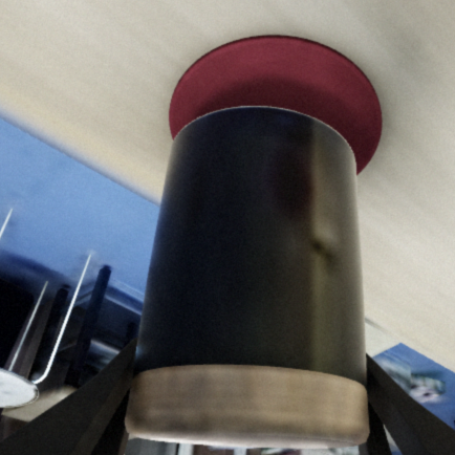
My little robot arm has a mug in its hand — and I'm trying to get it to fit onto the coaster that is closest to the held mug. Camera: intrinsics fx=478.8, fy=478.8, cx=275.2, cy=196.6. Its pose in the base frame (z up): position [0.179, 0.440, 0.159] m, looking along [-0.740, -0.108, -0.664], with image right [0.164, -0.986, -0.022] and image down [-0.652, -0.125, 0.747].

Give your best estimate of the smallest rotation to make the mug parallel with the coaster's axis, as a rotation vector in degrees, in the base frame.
[-1, 11, 0]
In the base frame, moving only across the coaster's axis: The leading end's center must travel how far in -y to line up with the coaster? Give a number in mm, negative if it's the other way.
4.4
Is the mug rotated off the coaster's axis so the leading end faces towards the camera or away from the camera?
Towards
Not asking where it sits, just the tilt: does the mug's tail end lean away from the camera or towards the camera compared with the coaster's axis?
Away
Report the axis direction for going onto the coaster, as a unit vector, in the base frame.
[0.00, 0.00, -1.00]
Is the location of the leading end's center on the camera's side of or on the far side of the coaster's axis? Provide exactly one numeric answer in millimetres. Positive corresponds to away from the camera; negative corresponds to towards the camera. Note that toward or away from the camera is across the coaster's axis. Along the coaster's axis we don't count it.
5.6
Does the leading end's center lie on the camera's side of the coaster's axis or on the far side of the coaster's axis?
Far side
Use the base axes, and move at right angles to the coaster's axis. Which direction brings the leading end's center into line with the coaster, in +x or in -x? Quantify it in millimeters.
+x, 6.2 mm
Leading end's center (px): [263, 166]
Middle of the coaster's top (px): [276, 133]
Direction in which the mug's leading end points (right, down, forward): [0.03, -0.86, 0.50]
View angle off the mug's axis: 56°
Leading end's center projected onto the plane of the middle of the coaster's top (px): [264, 142]
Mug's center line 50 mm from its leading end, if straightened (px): [257, 265]
